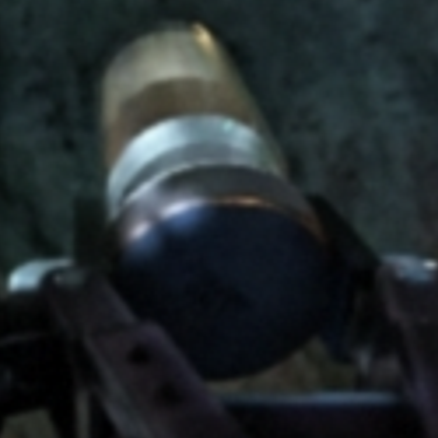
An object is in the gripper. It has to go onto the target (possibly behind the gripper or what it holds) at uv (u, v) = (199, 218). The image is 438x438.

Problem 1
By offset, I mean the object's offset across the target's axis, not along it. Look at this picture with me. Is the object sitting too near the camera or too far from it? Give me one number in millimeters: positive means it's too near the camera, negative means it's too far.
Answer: -2.1 mm
